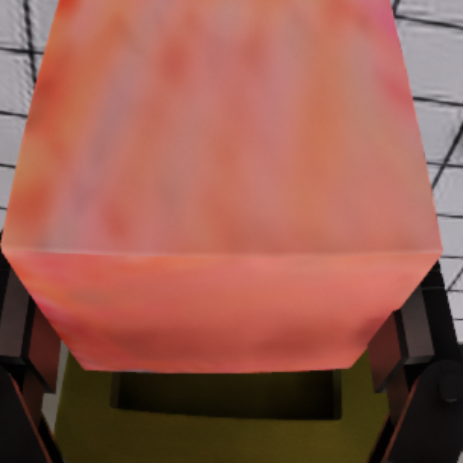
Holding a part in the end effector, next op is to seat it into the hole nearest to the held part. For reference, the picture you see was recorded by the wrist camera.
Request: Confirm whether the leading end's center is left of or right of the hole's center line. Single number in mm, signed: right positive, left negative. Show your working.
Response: Leading end at (212, 253), hole at (228, 315)
Gap along the axis ≈ 37.5 mm
Pushed straight in, it lands at (212, 315)
Its miss has a component of 16.1 px left
Scale that way ≈ 3.06 px/mm
Offset = 16.1 / 3.06 = 5.3 mm
So: -5.3
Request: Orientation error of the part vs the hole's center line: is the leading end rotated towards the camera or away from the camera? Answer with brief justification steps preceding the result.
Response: Leading end at (212, 253)
50 mm back along its center line: (216, 147)
If it were straight, that would be at (214, 124)
The difference has a component of 20.9 px towards the camera
At about 3.36 px/mm, that's 20.9 / 3.36 = 6.2 mm
Its tail end leans asin(6.2 / 50) = 7° that way, so its leading end points away from the camera
So: away
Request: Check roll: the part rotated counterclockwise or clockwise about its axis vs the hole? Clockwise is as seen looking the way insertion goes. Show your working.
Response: Across its leading end, its midline runs from (84, 250) to (339, 252)
Matched to the hole, that would run from (86, 242) to (340, 260)
So it's rolled about 4° counterclockwise
So: counterclockwise
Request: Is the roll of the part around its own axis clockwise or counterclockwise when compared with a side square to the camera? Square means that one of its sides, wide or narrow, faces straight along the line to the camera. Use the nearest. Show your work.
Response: Across its leading end, its midline runs from (84, 250) to (339, 252)
Square to the camera, that would run from (85, 246) to (340, 256)
So it's rolled about 2° counterclockwise
So: counterclockwise
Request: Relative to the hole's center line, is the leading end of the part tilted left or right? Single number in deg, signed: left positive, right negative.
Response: 1
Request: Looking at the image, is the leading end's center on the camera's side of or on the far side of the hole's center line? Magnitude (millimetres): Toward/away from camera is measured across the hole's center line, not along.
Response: camera's side, 0.2 mm
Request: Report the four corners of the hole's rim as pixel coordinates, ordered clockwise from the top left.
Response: (132, 221), (333, 233), (346, 420), (101, 407)
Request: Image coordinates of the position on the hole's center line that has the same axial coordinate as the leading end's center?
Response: (231, 253)
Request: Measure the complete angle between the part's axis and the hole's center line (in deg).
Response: 7°
